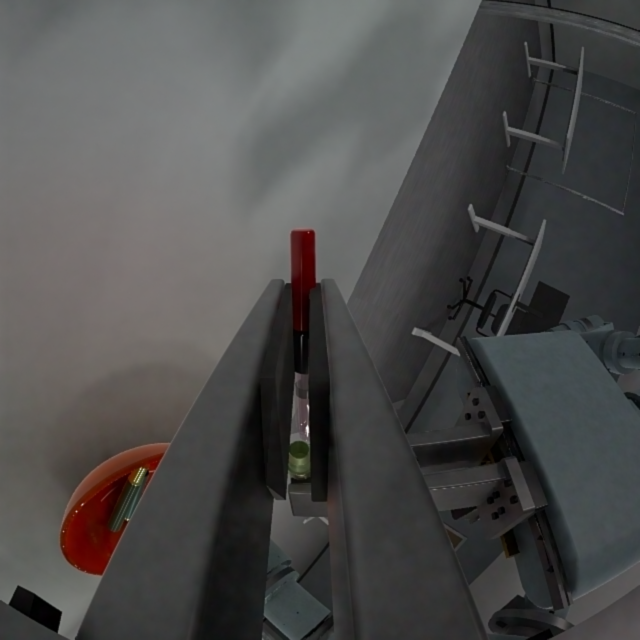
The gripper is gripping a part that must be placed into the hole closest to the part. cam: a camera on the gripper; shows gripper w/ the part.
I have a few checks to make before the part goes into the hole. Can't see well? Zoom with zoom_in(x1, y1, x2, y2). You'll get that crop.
zoom_in(240, 360, 360, 480)
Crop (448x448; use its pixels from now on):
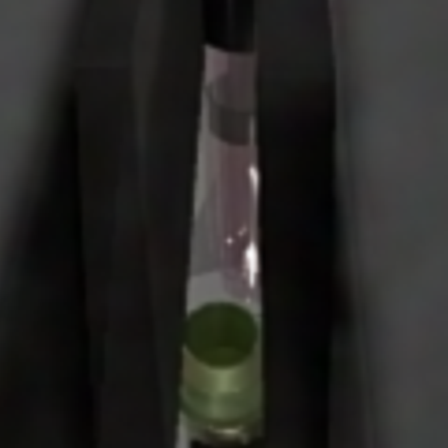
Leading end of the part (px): [250, 281]
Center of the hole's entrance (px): [220, 334]
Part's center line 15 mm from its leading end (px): [246, 163]
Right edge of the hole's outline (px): [257, 332]
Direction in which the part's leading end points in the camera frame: [0.00, 0.90, 0.43]
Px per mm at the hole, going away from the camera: 8.8
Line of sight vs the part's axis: 44°
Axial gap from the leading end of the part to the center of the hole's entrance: 3 mm
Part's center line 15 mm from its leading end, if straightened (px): [247, 188]
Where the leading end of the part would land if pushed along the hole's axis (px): [251, 299]
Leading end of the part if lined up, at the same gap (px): [218, 316]
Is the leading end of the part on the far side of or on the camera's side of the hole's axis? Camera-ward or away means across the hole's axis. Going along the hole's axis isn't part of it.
Far side
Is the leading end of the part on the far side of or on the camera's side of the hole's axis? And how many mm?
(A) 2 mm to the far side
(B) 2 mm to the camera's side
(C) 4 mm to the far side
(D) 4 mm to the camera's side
C
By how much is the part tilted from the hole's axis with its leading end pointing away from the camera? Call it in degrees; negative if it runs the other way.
-12
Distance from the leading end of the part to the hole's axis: 5 mm
